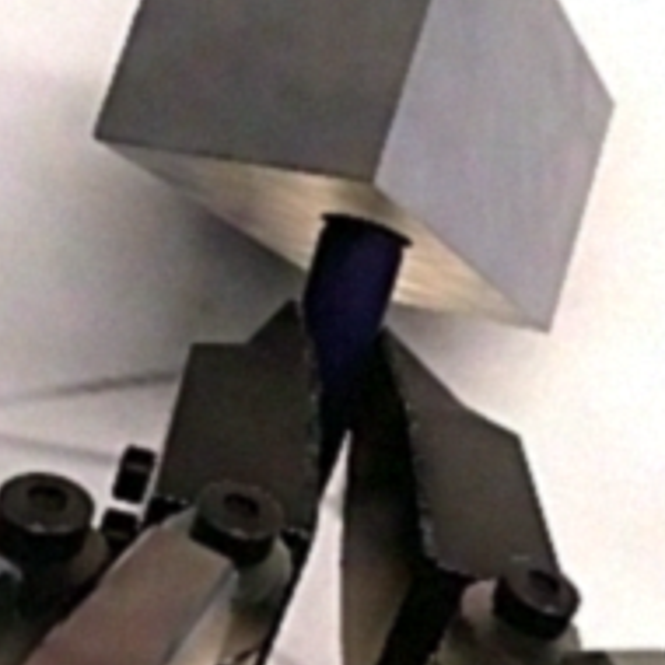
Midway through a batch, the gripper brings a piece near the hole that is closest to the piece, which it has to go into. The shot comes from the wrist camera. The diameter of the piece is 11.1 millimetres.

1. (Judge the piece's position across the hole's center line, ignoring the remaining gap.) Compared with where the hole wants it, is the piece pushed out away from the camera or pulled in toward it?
Pulled in
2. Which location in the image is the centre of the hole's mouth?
(366, 230)
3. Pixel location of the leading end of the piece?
(364, 235)
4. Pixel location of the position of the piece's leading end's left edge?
(322, 222)
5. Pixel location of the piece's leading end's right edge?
(406, 248)
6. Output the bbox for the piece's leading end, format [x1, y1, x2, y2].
[323, 219, 406, 250]
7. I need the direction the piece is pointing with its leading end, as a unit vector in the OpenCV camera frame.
[0.28, -0.95, 0.13]
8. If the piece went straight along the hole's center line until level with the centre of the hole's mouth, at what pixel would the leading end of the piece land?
(369, 218)
